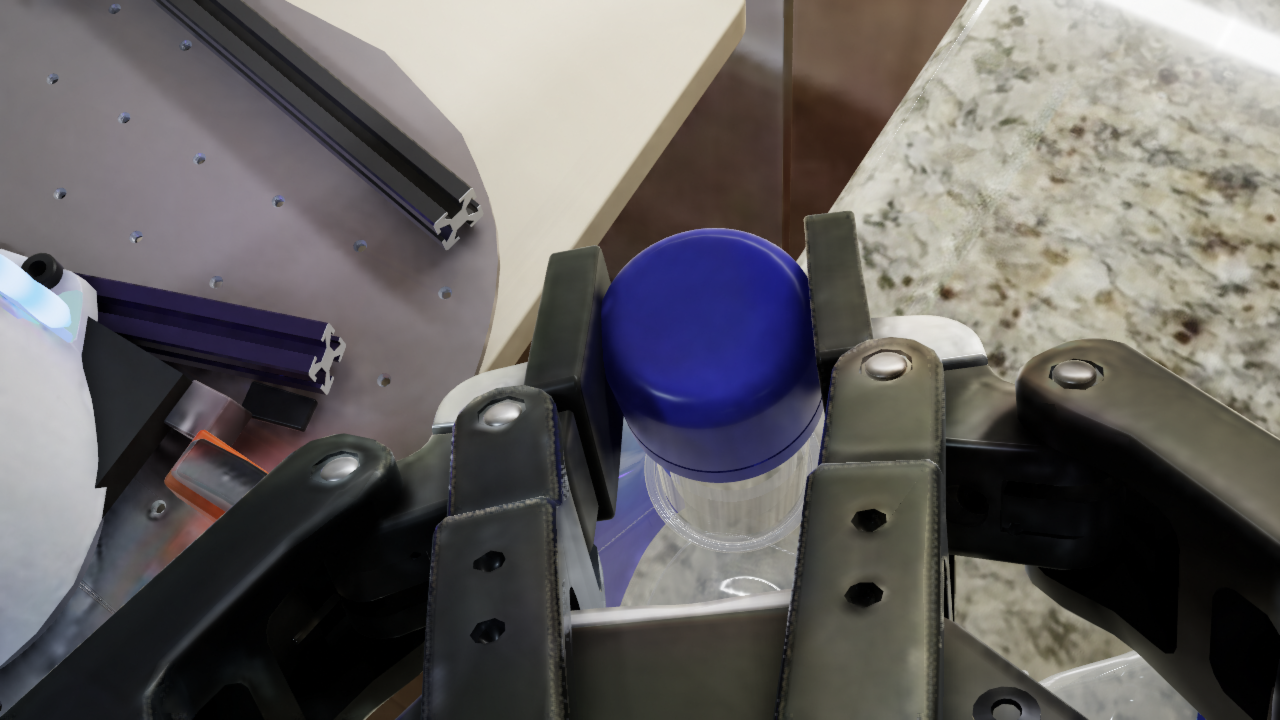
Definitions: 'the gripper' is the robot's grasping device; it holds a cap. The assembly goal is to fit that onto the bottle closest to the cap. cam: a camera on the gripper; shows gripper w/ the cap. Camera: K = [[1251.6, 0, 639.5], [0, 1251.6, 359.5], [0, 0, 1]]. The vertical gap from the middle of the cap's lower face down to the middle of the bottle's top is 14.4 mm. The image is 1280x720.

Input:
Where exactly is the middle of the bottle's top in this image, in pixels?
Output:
(729, 424)

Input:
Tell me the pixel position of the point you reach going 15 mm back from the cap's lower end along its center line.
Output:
(710, 339)

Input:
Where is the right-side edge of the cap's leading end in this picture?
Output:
(826, 375)

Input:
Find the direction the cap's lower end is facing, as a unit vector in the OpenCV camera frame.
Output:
[0.18, 0.47, 0.86]

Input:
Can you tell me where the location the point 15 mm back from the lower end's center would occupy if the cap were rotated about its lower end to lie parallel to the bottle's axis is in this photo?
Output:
(719, 348)

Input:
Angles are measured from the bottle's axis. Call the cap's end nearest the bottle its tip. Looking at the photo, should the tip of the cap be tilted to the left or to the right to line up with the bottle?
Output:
To the left.

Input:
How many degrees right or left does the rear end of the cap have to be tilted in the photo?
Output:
4.4° right.

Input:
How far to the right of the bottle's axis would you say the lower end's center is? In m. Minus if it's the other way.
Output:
-0.0003

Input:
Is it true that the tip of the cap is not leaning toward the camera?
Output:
No

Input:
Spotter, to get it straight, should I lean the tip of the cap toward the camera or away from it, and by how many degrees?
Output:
Away from the camera, 6.0°
